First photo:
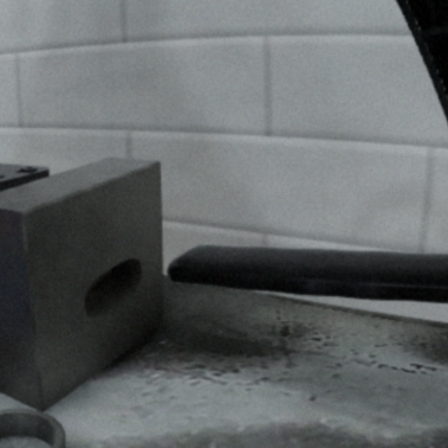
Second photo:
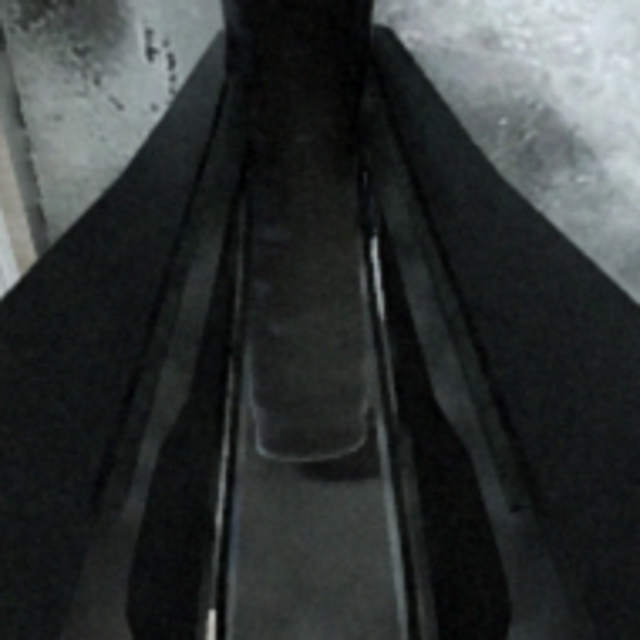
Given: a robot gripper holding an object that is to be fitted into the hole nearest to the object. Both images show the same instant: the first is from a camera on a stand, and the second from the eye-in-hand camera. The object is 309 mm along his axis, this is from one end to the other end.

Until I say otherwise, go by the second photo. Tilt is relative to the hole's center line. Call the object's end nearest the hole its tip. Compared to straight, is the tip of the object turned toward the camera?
No

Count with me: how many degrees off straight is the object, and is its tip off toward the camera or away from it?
6 degrees, away from the camera.

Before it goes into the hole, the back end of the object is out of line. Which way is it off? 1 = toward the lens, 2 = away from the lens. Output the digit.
1

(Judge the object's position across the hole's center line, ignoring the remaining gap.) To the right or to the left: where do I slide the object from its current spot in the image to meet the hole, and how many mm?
To the right, 8.0 mm

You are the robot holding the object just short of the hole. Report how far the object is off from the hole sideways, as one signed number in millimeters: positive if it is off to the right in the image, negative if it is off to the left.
-8.0 mm

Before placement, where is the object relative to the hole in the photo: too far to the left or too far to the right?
It's too far to the left.

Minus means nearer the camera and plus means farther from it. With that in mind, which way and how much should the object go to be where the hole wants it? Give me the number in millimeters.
+7.9 mm

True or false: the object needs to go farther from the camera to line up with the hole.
True
